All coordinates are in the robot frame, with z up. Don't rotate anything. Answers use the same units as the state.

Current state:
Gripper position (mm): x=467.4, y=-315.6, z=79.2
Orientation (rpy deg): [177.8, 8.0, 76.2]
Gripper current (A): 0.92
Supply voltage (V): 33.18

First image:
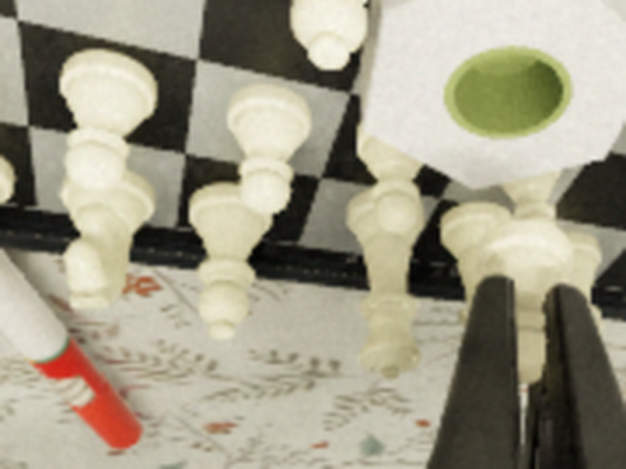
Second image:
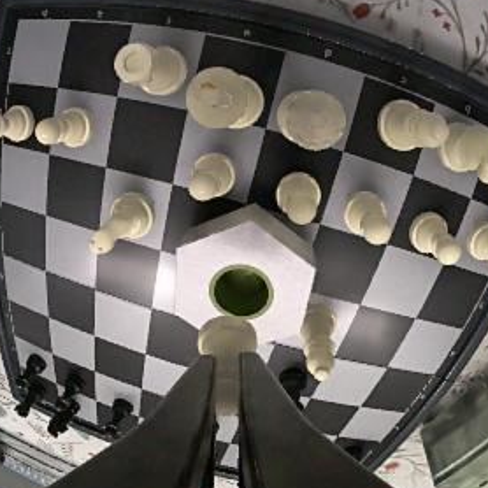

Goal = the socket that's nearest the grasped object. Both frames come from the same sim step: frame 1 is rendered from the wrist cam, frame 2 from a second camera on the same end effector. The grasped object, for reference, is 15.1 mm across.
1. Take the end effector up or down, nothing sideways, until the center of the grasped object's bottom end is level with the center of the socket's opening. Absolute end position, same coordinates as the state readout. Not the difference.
x=467.4, y=-315.6, z=50.2
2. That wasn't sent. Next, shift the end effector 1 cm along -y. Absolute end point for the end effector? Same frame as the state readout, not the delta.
x=467.4, y=-325.6, z=79.2
